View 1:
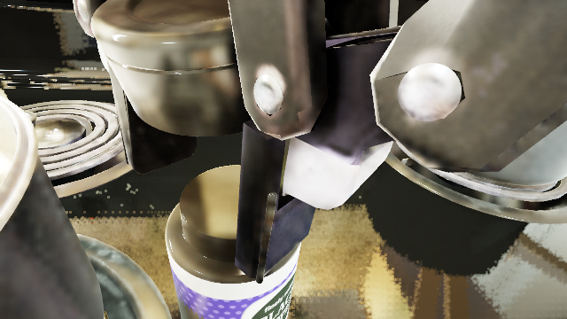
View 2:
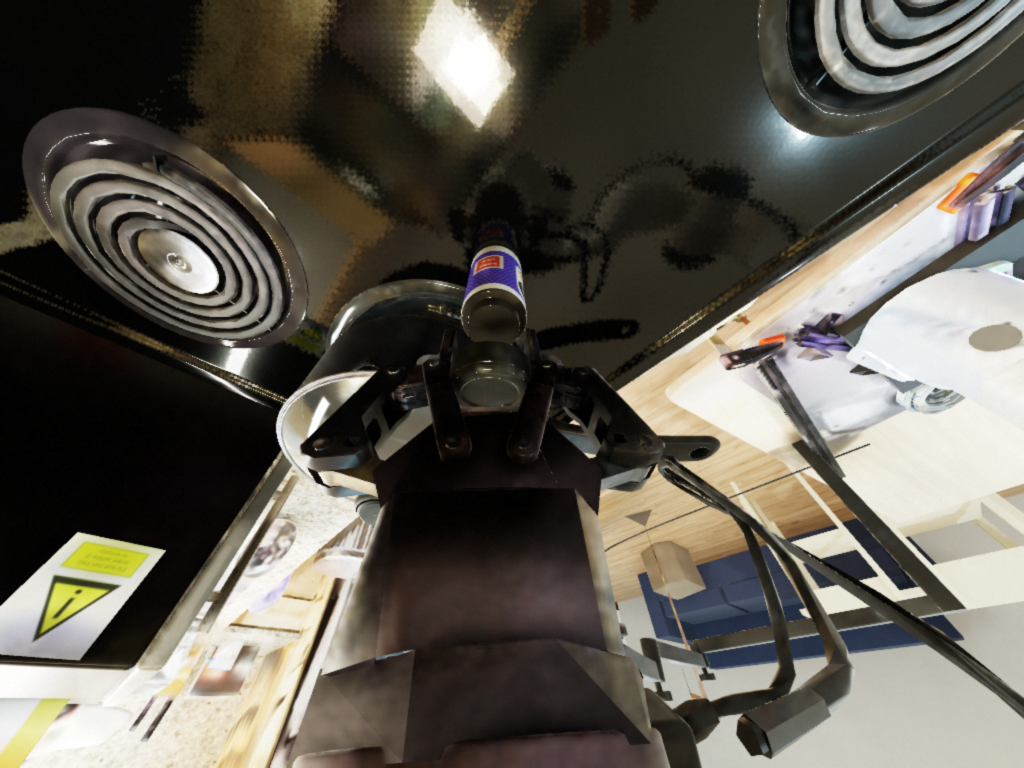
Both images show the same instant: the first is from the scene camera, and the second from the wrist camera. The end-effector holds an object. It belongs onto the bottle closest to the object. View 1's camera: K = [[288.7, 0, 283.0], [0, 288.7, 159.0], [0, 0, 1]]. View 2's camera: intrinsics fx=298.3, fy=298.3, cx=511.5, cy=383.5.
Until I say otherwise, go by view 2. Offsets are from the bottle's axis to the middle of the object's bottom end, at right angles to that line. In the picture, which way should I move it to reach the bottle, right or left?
right

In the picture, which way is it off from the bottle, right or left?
left

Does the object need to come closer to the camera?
Yes.

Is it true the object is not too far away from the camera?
No

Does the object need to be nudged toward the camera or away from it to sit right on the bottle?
Toward it

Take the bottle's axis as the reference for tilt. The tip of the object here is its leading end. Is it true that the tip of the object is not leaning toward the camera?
No

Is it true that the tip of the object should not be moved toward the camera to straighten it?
Yes
